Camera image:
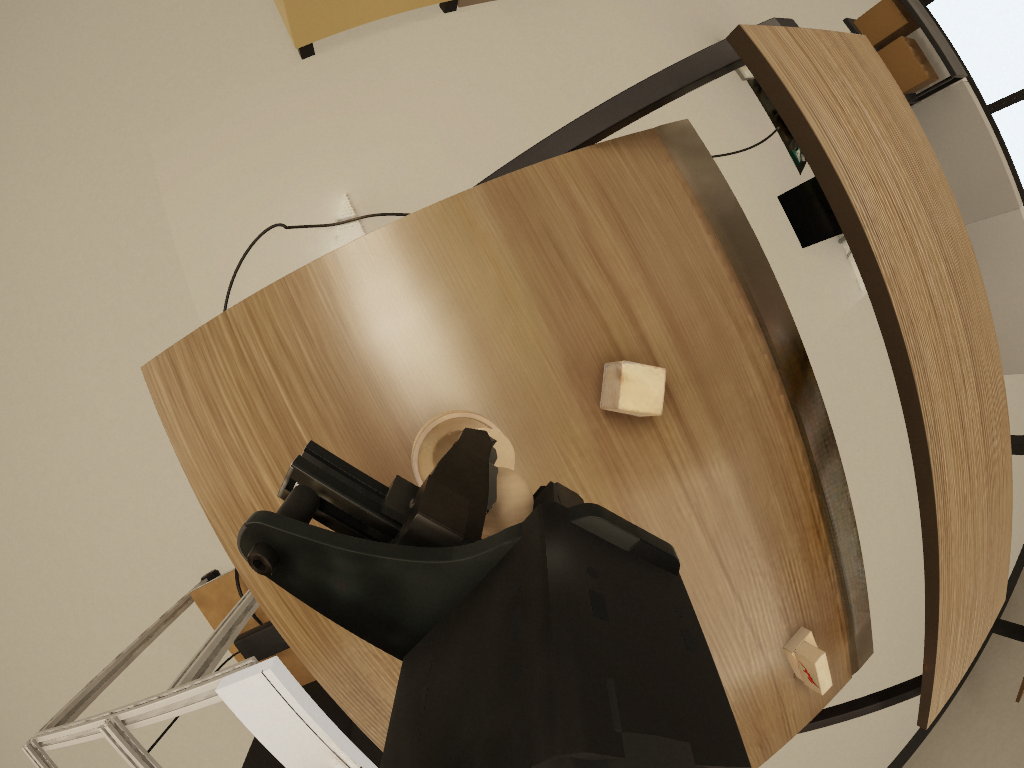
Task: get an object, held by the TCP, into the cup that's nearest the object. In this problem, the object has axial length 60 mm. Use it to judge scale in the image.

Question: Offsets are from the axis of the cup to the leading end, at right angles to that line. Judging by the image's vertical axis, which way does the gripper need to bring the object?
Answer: Down
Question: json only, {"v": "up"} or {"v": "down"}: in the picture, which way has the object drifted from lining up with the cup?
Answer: {"v": "up"}
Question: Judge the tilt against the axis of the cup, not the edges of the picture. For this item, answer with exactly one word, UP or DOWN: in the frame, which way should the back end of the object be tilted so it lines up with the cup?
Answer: UP
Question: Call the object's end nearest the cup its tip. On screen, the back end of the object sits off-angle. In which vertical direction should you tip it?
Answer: Up
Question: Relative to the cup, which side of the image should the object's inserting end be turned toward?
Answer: Left
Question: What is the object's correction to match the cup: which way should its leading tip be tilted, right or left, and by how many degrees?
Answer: Left, 3.4 degrees
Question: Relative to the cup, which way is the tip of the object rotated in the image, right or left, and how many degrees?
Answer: Right, 3.4 degrees
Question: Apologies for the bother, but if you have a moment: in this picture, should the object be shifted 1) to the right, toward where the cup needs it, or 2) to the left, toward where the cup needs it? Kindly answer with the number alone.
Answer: 2
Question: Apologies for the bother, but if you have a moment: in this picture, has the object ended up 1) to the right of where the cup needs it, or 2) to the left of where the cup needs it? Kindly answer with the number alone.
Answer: 1
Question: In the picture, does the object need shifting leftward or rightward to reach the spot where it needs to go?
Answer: It needs shifting leftward.
